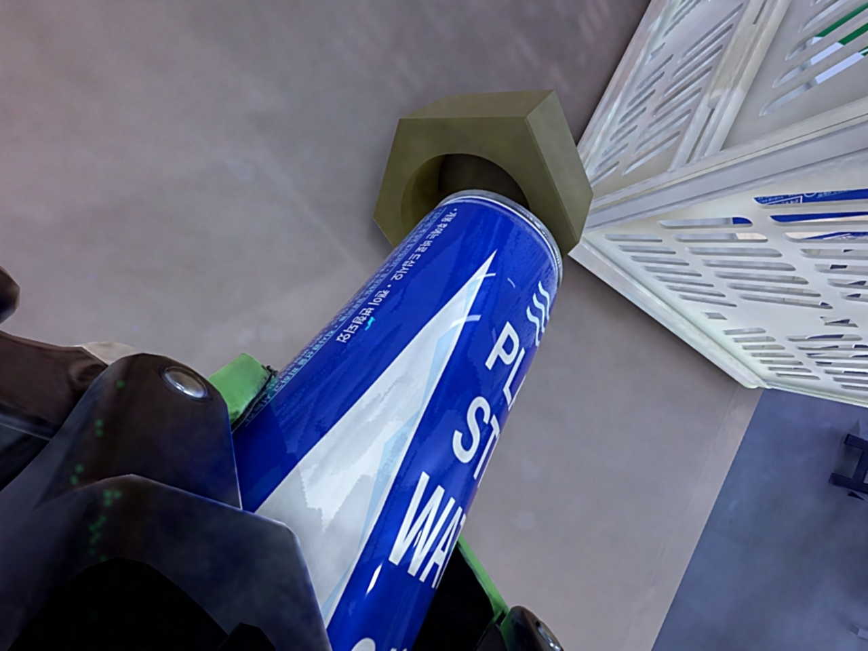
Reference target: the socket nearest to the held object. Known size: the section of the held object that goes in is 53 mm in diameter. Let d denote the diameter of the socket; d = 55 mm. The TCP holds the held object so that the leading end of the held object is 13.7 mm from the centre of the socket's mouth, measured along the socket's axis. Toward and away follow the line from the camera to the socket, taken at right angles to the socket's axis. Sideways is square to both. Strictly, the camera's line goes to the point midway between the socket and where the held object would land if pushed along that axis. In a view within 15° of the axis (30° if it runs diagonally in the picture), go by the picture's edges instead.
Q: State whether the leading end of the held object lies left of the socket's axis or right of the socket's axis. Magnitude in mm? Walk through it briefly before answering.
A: Leading end at x=488, y=259, socket at x=462, y=228
Gap along the axis ≈ 13.7 mm
Pushed straight in, it lands at x=500, y=241
Its miss has a component of 38.1 px right
Scale that way ≈ 2.6 px/mm
Offset = 38.1 / 2.6 = 14.7 mm
=> right, 14.7 mm
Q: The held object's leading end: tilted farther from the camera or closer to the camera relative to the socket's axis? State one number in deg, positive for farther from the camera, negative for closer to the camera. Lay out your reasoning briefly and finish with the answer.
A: If it were straight, the held object would be seen about 36° from end-on
It's seen about 43° from end-on
Its tail end leans 43 - 36 = 7° farther from the camera, so its leading end points closer to the camera
=> -7
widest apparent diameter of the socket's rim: 143 px
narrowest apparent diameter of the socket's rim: 123 px
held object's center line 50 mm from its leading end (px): x=416, y=368
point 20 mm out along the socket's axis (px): x=440, y=254
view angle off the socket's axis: 35°
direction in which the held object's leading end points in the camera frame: [0.48, -0.70, 0.54]
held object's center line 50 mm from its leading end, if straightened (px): x=425, y=361
